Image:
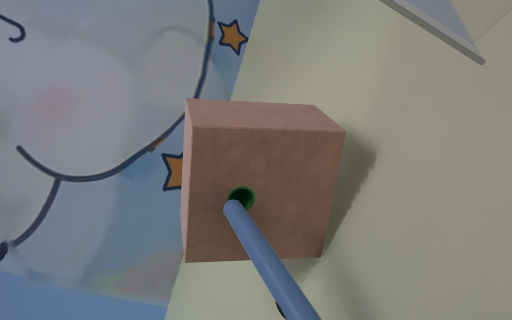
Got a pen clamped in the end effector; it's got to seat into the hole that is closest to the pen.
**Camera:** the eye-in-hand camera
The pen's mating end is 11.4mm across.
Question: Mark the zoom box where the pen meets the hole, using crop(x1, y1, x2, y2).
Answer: crop(180, 150, 290, 260)
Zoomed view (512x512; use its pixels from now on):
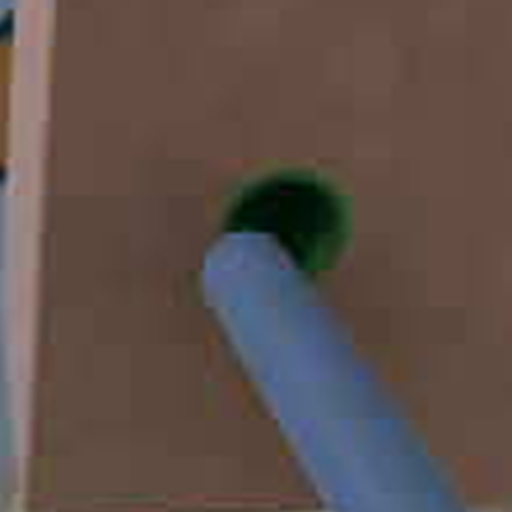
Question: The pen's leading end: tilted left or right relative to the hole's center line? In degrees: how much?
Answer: Left, 11 degrees
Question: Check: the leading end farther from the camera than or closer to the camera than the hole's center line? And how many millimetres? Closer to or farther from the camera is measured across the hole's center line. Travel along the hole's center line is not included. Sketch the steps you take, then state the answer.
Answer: Leading end at [234, 256], hole at [284, 229]
Gap along the axis ≈ 10.3 mm
Pushed straight in, it lands at [220, 213]
Its miss has a component of 36.1 px closer to the camera
Scale that way ≈ 7.36 px/mm
Offset = 36.1 / 7.36 = 4.9 mm
=> Closer, 4.9 mm
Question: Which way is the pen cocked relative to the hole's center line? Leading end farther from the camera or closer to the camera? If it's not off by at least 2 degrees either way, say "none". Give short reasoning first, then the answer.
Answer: If it were straight, the pen would be seen about 31° from end-on
It's seen about 49° from end-on
Its tail end leans 49 - 31 = 18° farther from the camera, so its leading end points closer to the camera
=> Closer
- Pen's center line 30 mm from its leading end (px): [354, 444]
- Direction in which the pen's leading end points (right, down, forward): [-0.45, -0.56, 0.69]
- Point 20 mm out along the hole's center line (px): [317, 315]
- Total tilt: 21 degrees
